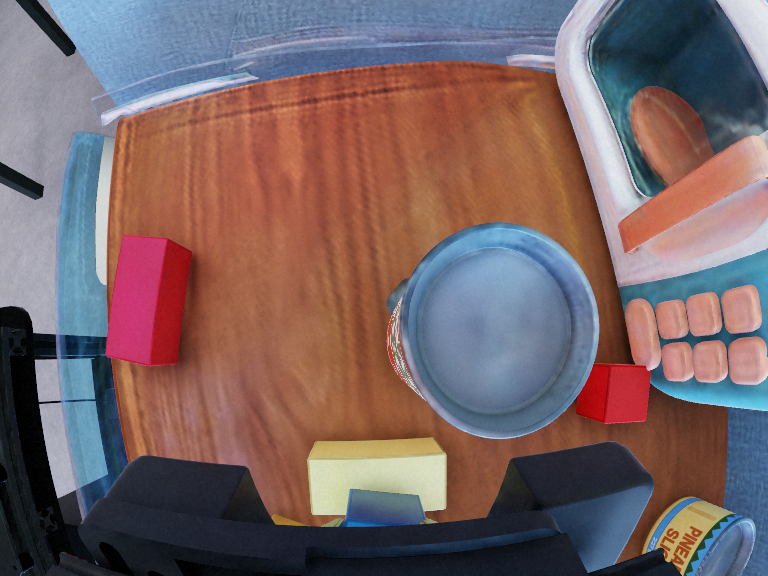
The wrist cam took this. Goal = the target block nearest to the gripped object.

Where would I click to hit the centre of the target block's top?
[378, 486]
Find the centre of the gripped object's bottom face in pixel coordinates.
[380, 521]
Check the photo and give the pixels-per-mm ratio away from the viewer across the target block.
2.0
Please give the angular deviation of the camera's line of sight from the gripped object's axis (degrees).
29 deg
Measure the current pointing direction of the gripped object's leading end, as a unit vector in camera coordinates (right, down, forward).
[-0.03, 0.09, 1.00]
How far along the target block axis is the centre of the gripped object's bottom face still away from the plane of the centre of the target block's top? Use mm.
8.6 mm
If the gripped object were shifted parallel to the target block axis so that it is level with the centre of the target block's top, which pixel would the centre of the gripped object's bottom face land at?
[379, 513]
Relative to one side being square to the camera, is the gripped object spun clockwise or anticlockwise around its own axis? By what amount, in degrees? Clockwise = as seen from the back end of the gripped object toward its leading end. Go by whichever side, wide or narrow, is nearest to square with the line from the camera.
clockwise, 9 deg
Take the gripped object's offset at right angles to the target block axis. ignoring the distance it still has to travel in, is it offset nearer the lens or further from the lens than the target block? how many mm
further from the lens, 13.4 mm
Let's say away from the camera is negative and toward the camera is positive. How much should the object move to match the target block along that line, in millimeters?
+13.4 mm
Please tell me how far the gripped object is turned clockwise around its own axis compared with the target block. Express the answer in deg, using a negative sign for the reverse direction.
9
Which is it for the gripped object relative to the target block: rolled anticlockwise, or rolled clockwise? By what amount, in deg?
clockwise, 9 deg
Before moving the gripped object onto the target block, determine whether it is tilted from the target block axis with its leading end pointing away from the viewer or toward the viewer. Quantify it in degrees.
toward, 2 deg
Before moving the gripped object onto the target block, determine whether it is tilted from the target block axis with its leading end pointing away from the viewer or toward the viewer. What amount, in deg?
toward, 2 deg
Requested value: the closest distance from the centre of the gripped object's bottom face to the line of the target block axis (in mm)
13.4 mm
